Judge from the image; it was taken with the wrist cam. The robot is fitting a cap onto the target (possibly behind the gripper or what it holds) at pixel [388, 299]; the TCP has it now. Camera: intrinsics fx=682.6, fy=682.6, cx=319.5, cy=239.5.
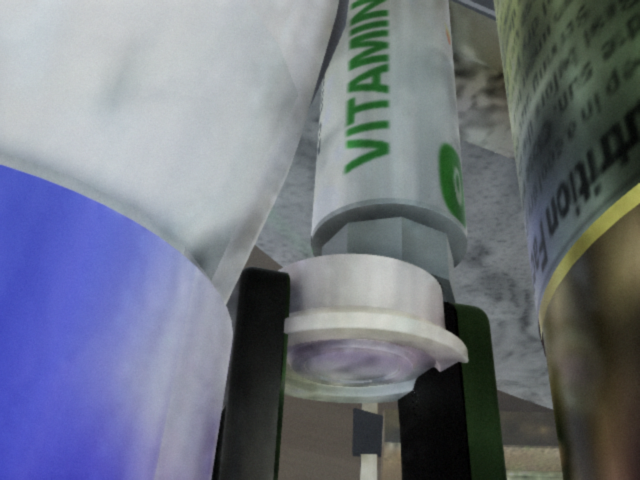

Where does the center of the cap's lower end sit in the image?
[352, 293]
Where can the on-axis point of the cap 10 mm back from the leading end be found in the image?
[352, 352]
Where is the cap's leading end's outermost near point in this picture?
[350, 250]
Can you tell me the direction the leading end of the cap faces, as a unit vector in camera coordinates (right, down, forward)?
[0.02, -0.87, 0.50]
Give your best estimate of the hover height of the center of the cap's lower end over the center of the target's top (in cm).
0.29 cm
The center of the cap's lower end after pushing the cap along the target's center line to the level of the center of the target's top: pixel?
[352, 278]
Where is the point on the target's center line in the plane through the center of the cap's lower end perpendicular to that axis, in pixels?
[388, 314]
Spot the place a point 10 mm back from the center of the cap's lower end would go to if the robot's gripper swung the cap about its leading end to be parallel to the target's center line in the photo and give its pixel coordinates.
[350, 351]
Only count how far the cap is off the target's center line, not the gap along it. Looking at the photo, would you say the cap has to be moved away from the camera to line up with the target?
Yes
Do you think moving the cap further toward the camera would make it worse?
Yes
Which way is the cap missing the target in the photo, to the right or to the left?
It's missing it to the left.
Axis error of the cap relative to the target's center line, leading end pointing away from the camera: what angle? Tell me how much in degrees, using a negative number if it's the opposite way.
-3
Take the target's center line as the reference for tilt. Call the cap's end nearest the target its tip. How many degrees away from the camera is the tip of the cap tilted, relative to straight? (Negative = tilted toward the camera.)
-3°
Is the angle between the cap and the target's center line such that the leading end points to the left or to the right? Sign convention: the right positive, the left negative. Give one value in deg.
-1
